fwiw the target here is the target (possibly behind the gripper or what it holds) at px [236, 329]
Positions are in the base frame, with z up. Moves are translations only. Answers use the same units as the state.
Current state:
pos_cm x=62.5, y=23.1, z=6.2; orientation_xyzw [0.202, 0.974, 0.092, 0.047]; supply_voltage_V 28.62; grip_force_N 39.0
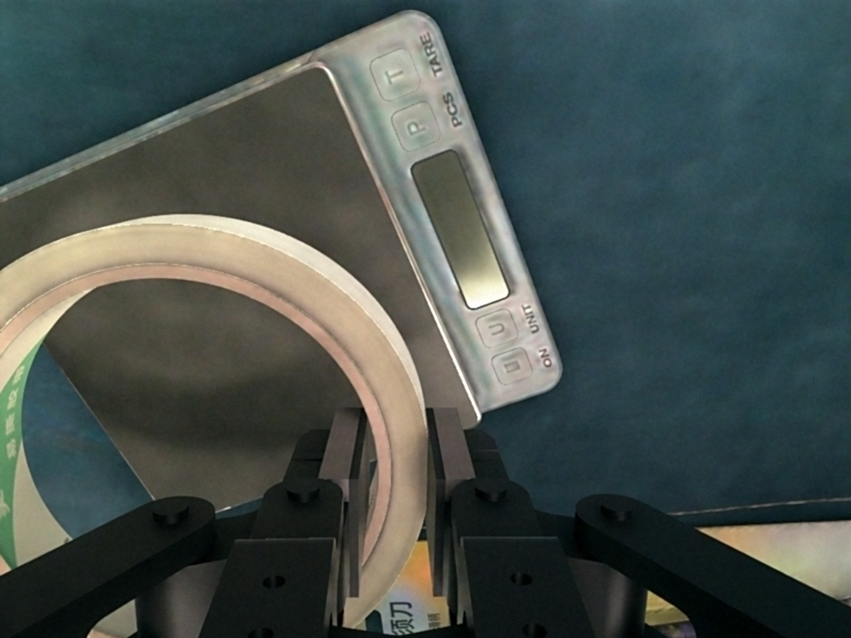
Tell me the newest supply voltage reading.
28.62 V
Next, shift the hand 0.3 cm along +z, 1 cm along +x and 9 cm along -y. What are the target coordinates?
x=63.5, y=14.1, z=6.5
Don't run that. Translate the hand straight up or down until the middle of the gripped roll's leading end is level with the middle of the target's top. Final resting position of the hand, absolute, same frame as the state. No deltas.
x=62.5, y=23.1, z=3.0
